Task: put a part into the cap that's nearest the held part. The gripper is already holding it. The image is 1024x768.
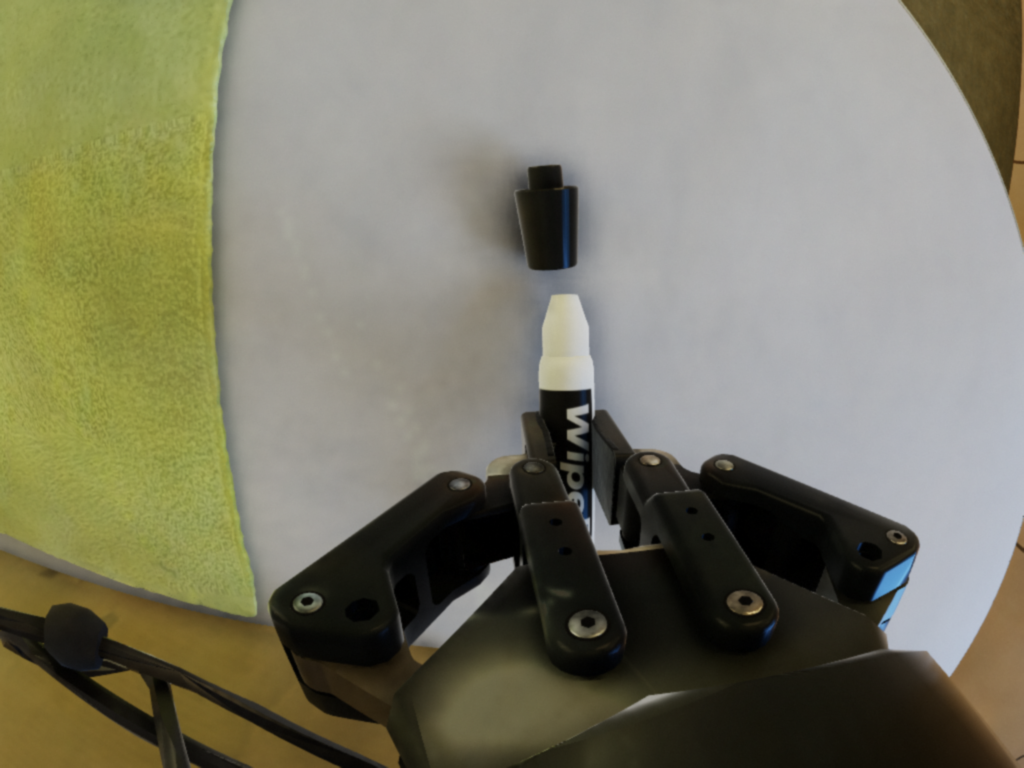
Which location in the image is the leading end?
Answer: (564, 295)
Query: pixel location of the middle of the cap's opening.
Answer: (552, 264)
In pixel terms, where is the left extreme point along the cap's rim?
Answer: (528, 266)
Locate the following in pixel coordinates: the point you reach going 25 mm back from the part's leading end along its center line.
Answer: (566, 375)
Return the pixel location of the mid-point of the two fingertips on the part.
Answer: (563, 437)
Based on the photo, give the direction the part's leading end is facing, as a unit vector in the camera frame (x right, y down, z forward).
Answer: [-0.02, -0.99, -0.11]
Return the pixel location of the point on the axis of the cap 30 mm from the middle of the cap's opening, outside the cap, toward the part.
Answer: (559, 356)
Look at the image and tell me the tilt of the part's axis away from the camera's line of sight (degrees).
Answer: 87°
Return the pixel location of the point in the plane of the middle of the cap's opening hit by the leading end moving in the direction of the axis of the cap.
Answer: (562, 264)
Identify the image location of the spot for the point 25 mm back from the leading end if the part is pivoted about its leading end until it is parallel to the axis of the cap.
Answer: (569, 370)
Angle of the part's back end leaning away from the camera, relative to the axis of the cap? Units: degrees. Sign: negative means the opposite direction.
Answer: -17
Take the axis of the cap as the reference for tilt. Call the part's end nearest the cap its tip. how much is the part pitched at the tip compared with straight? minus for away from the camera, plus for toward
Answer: -17°
